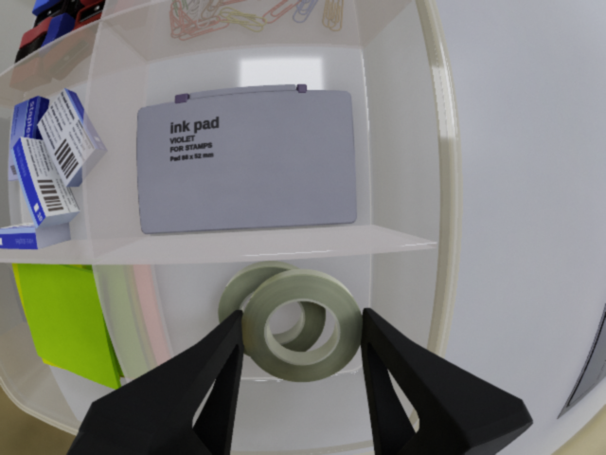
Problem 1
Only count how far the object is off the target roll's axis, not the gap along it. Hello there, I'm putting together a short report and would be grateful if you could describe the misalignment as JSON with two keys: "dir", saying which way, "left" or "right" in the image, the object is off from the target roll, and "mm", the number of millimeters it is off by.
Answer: {"dir": "right", "mm": 14}
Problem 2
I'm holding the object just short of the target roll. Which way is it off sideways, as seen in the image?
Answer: Right.
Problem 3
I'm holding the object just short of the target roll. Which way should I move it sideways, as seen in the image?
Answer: Left.
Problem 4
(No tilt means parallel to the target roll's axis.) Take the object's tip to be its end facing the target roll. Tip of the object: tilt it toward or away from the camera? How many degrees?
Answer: Toward, 4°
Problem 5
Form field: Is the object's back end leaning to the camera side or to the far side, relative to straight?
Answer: The back end leans 4° to the camera side.
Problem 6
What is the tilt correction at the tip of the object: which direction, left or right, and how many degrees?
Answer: Left, 4°
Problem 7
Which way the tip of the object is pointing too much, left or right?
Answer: It points too much to the right.
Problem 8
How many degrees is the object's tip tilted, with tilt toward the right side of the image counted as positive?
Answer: 4°
